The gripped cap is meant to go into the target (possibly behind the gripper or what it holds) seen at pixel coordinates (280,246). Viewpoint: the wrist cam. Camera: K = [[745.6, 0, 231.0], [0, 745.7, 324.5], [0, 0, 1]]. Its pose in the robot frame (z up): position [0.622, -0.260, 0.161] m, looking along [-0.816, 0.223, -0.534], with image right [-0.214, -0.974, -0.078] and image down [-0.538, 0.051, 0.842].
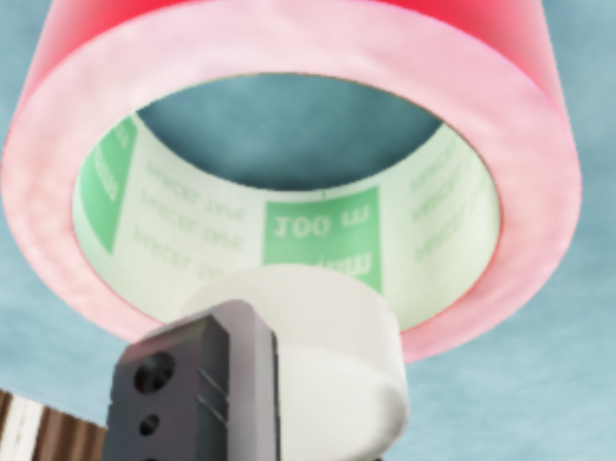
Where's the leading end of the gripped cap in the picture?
(284, 338)
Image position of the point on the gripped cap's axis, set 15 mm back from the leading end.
(285, 409)
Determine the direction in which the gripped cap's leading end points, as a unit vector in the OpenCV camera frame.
[0.03, -0.78, 0.63]
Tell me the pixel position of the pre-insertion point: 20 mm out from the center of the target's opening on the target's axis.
(275, 340)
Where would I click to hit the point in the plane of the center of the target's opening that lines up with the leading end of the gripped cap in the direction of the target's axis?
(287, 276)
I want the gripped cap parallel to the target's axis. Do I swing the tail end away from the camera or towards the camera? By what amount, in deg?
Away, 7°
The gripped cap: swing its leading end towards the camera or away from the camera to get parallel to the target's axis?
Towards
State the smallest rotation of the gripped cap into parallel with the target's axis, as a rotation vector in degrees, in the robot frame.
[-4, -6, 0]
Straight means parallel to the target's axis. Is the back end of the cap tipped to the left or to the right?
right
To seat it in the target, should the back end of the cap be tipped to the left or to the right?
left
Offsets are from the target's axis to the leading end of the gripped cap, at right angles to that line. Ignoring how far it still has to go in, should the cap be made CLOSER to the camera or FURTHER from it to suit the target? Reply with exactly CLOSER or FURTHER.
CLOSER
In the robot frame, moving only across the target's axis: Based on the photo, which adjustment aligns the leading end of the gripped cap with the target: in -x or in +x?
+x
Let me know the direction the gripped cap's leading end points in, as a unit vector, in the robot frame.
[-0.11, 0.07, -0.99]
